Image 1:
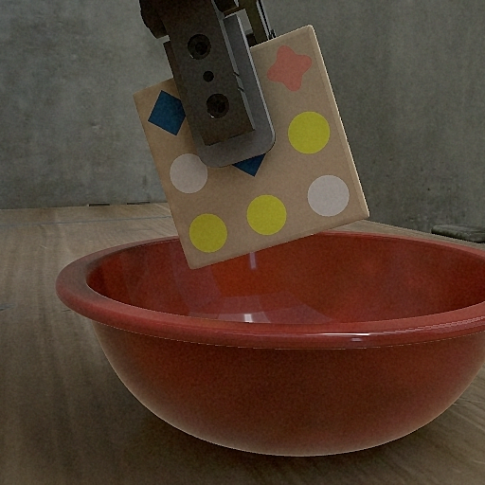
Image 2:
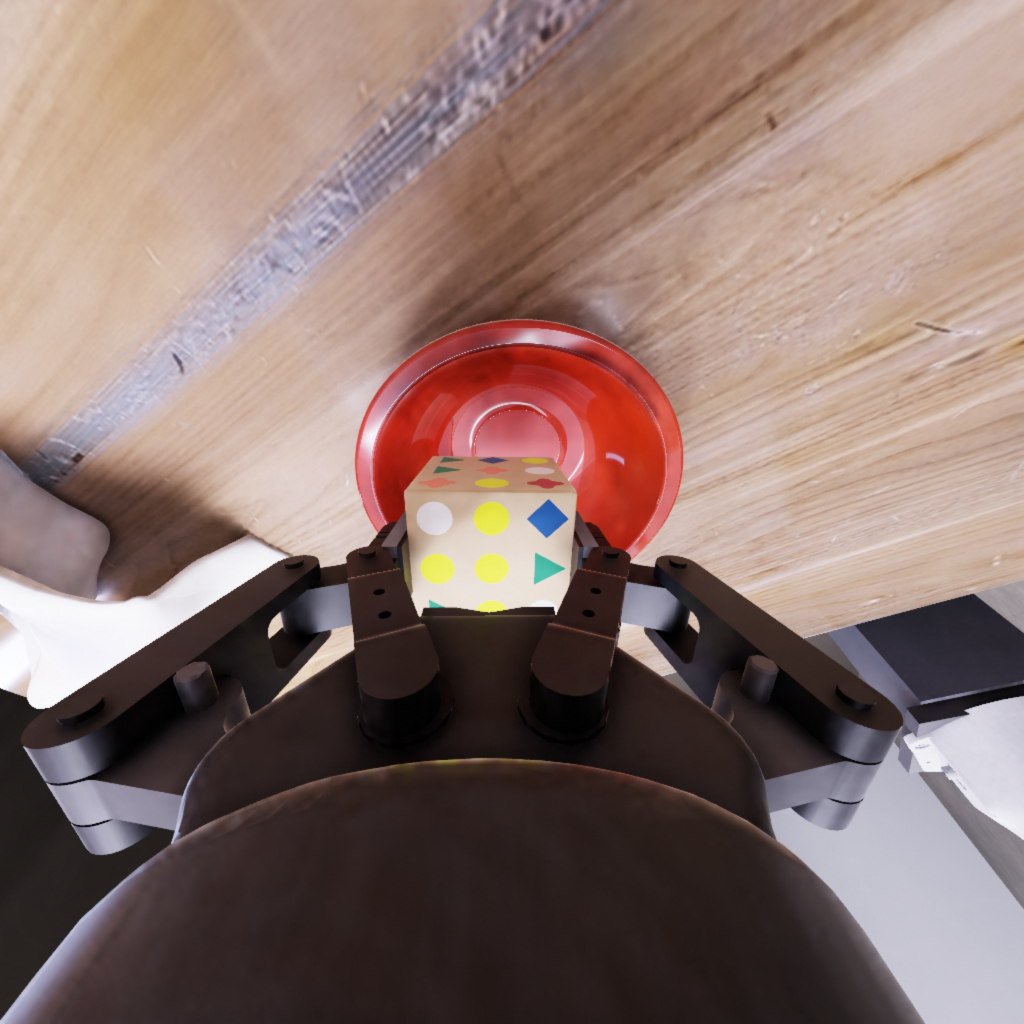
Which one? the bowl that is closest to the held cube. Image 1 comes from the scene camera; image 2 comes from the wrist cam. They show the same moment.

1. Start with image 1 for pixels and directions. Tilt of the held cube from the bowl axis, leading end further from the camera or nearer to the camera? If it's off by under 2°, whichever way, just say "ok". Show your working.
If it were straight, the held cube would be seen about 81° from end-on
It's seen about 85° from end-on
Its tail end leans 85 - 81 = 4° further from the camera, so its leading end points nearer to the camera
So: nearer
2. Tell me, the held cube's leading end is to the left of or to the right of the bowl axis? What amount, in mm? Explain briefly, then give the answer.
Leading end at (287, 234), bowl at (289, 260)
Gap along the axis ≈ 12.0 mm
Pushed straight in, it lands at (287, 268)
Its miss has a component of 2.0 px to the left
Scale that way ≈ 2.79 px/mm
Offset = 2.0 / 2.79 = 0.7 mm
So: 0.7 mm left
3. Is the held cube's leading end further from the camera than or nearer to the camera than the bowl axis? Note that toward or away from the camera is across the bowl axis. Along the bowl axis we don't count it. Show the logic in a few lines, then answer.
Image 1: leading end at (287, 234), bowl at (289, 260)
Image 2: leading end at (493, 512), bowl at (519, 497)
Let g be the gap along the axis, d the offset away from image 1's camera, and s the offset to the right in image 1
s ≈ -0.7 mm
In image 1 it looks 9.2 mm out along the axis: 0.98 g + 0.2 d = 9.2
In image 2 it looks -13.1 mm across the axis (right is positive): 1.0 d + 0.04 s = -13.1
Solving: g = 12.1 mm, d = -13.1 mm
So: nearer
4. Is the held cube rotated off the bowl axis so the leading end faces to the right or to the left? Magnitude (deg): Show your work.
Leading end at (287, 234)
20 mm back along its center line: (270, 178)
If it were straight, that would be at (287, 175)
The difference has a component of 17.7 px to the left
At about 2.95 px/mm, that's 17.7 / 2.95 = 6.0 mm
Its tail end leans asin(6.0 / 20) = 17° that way, so its leading end points to the right
So: 17° right
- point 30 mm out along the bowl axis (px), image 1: (289, 179)
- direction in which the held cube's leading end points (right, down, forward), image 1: [0.30, 0.95, 0.08]
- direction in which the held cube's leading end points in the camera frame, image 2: [-0.04, -0.34, 0.94]
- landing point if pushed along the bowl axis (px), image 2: (493, 498)
